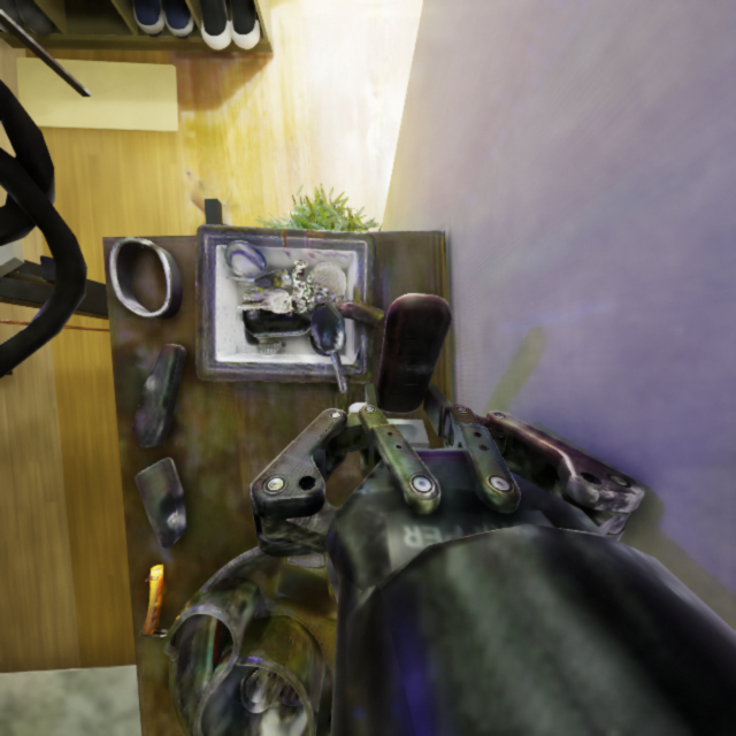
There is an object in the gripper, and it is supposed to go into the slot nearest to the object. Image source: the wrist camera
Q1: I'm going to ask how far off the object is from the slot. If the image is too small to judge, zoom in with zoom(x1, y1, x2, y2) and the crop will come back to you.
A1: zoom(180, 260, 460, 540)
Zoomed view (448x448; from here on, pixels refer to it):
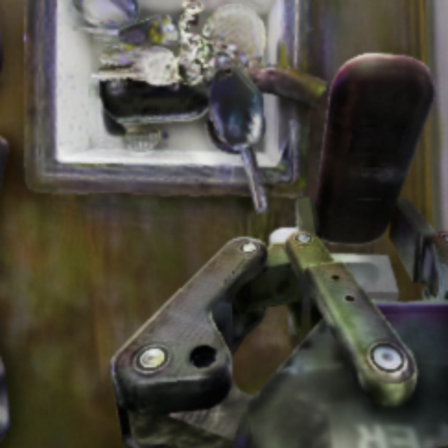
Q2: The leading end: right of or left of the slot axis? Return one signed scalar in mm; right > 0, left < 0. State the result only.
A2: -2.8
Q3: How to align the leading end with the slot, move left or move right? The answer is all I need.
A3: right
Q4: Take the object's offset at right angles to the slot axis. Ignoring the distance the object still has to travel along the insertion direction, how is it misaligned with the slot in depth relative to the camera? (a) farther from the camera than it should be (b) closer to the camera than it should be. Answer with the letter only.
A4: b
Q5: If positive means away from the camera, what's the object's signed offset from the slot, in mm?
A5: -3.3 mm
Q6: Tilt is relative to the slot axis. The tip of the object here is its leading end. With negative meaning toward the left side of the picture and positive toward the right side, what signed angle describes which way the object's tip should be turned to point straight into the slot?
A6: +2°
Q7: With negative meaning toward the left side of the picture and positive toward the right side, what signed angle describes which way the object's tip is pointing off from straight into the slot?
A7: -2°
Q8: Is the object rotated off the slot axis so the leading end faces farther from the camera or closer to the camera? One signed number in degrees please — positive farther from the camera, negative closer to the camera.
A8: 8
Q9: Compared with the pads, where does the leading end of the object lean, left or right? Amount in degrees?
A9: 1° left
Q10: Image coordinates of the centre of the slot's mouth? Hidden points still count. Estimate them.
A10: (345, 272)
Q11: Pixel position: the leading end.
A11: (346, 238)
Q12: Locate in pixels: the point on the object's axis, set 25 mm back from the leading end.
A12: (354, 205)
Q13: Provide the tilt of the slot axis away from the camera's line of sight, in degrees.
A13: 41
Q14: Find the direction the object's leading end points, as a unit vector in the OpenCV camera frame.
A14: [-0.06, 0.73, 0.68]
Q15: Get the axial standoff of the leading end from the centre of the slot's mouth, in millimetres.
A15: 28.5
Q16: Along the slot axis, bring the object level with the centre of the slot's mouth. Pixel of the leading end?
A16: (340, 275)
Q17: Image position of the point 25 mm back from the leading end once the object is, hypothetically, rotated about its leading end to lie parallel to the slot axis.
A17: (353, 200)
